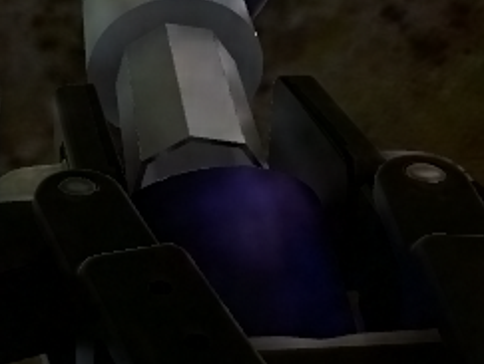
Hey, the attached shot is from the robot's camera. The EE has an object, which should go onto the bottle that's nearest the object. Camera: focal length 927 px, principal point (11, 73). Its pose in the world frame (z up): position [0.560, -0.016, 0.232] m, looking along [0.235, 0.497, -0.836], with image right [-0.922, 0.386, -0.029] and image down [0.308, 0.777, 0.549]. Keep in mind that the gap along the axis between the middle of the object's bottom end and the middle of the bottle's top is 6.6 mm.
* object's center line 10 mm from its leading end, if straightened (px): (220, 272)
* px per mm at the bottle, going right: 6.1
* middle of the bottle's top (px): (200, 191)
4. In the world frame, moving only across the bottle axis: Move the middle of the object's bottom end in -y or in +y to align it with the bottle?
-y
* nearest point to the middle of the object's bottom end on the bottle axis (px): (206, 218)
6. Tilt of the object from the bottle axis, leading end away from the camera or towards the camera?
towards
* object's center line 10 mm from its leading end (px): (222, 282)
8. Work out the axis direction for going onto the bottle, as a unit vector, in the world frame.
[0.00, 0.00, -1.00]
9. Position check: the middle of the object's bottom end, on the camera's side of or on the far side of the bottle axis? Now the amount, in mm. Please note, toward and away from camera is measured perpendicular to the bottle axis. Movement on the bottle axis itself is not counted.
far side, 2.2 mm
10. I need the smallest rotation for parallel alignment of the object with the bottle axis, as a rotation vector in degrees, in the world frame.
[15, -2, 0]
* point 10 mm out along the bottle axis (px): (209, 232)
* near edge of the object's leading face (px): (197, 166)
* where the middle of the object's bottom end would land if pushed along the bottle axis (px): (204, 200)
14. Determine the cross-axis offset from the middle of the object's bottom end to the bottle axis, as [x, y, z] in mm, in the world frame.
[0.1, -2.3, 0.0]
